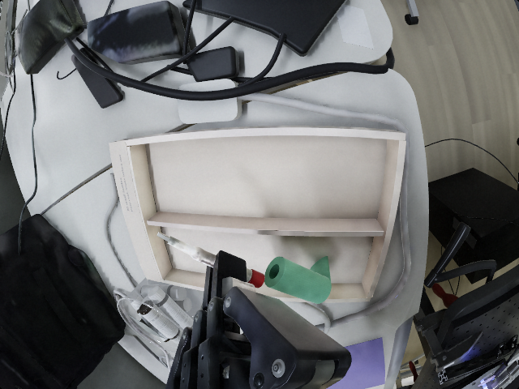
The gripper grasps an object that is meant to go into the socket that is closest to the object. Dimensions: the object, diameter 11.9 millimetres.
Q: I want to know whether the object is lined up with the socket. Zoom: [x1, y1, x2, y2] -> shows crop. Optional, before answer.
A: [230, 260, 330, 360]
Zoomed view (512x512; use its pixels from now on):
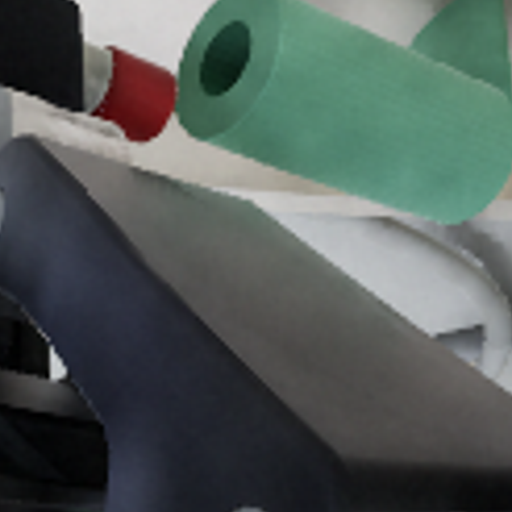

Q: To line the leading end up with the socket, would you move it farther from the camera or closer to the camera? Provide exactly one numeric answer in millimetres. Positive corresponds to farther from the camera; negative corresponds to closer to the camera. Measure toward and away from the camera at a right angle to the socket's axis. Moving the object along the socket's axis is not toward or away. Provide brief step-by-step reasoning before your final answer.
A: Leading end at (160, 109), socket at (225, 58)
Gap along the axis ≈ 13.7 mm
Pushed straight in, it lands at (234, 138)
Its miss has a component of 40.2 px closer to the camera
Scale that way ≈ 3.47 px/mm
Offset = 40.2 / 3.47 = 11.6 mm
Answer: 11.6
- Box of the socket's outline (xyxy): [200, 21, 251, 96]
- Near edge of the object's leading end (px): (179, 118)
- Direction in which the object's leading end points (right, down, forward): [0.82, 0.48, 0.32]
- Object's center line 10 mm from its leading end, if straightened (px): (103, 86)
